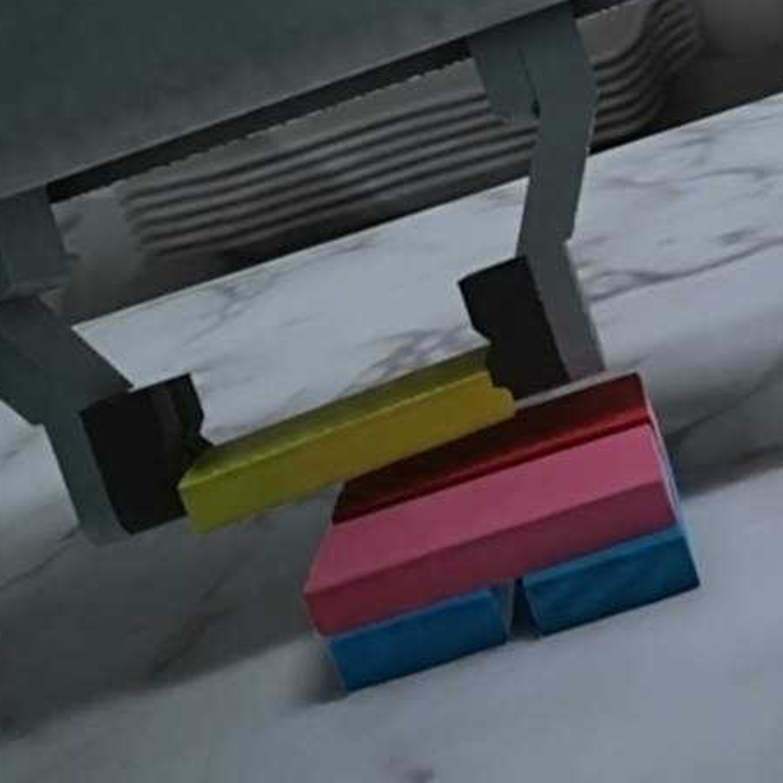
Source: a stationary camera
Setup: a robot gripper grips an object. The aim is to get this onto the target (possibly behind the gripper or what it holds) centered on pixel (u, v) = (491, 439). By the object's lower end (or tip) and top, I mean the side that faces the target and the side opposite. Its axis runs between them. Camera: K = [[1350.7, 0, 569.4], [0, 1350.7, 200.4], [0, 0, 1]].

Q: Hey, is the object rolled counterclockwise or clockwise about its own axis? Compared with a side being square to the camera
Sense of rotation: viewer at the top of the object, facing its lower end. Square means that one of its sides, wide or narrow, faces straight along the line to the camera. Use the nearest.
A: clockwise
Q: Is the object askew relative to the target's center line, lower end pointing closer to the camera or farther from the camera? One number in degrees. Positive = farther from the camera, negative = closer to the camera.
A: -4
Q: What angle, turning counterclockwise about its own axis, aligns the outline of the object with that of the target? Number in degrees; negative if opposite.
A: -8
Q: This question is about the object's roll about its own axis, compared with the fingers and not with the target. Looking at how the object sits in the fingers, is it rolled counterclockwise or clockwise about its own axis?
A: counterclockwise
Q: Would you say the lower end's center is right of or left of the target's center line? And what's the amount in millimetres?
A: left, 17 mm
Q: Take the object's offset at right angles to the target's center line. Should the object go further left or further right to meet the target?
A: right
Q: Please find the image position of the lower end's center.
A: (361, 457)
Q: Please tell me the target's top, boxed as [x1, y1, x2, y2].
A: [327, 368, 651, 517]
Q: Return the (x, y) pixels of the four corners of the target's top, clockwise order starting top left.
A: (348, 462), (640, 368), (651, 412), (327, 517)
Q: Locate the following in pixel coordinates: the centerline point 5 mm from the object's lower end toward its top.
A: (348, 423)
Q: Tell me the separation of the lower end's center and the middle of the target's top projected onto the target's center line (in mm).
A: 3 mm
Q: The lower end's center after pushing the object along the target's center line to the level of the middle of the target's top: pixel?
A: (369, 480)
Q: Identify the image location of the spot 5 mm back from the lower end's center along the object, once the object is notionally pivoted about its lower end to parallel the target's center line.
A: (348, 423)
